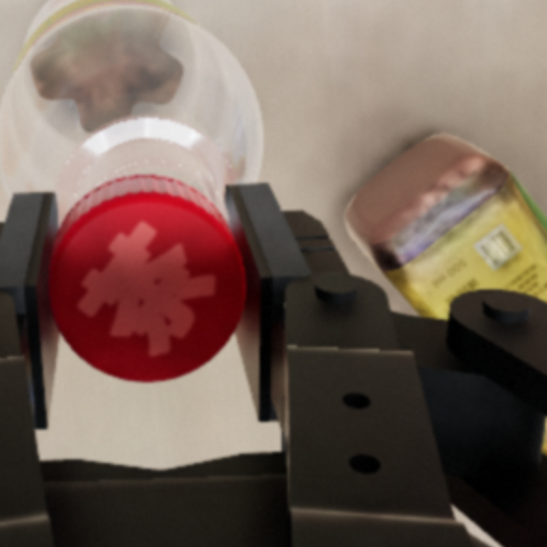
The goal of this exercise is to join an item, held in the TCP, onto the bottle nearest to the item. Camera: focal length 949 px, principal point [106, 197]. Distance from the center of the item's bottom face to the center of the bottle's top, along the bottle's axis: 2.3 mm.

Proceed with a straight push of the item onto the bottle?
No. Swing the item's tail end 6° away from the viewer, pivoting on its leading end. Move the item 2 mm to the right and 4 mm toward the viewer. Then slide it straight on.
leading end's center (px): [143, 263]
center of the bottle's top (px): [153, 233]
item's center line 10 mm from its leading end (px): [145, 280]
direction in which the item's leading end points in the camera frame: [0.01, -0.19, 0.98]
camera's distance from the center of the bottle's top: 15.3 cm
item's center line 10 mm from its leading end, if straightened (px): [148, 286]
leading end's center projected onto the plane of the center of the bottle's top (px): [142, 258]
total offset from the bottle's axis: 5 mm
